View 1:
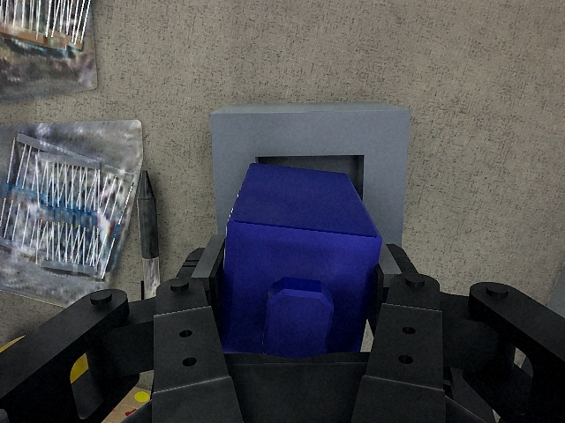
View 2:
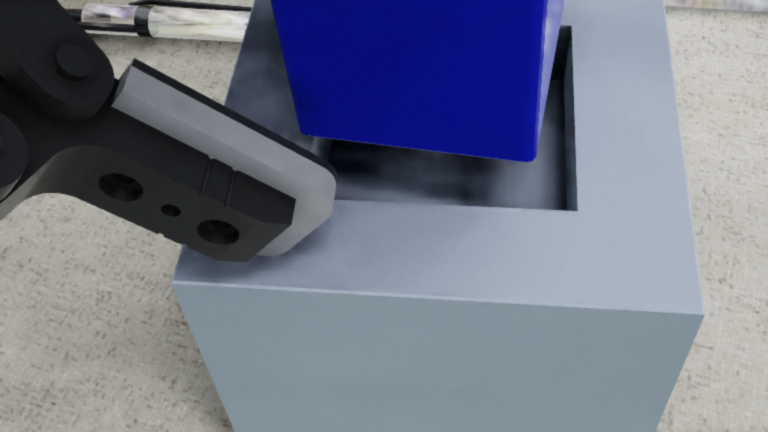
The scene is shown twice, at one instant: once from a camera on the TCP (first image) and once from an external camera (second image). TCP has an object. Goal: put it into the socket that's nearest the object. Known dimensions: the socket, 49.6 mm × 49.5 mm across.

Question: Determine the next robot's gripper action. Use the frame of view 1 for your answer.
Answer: Twist the object 7.7° counterclockwise, as seen from its back end. Move the object 8.0 mm right. Then guide it straight in.
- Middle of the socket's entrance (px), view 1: (309, 207)
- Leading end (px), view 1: (293, 214)
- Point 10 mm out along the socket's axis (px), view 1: (310, 214)
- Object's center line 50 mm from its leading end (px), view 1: (294, 259)
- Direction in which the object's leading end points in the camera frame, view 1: [0.01, -0.32, 0.95]
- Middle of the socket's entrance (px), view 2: (445, 106)
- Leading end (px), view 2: (437, 68)
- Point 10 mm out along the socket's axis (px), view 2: (445, 68)
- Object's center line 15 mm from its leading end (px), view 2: (434, 8)
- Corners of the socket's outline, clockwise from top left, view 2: (336, 19), (572, 25), (579, 212), (300, 199)
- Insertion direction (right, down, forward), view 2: [0.05, 0.61, 0.79]
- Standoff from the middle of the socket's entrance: 2.4 mm
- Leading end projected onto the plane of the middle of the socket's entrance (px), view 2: (437, 77)
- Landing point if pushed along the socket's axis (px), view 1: (293, 212)
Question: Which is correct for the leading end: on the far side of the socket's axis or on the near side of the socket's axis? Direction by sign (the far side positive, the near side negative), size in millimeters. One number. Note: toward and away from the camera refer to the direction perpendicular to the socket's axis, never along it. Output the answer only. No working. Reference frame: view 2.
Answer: 7.9
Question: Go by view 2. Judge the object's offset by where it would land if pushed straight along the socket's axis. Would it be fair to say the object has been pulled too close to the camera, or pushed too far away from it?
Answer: pushed
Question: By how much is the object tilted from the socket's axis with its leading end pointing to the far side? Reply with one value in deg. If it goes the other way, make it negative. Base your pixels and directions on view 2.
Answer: -0.3
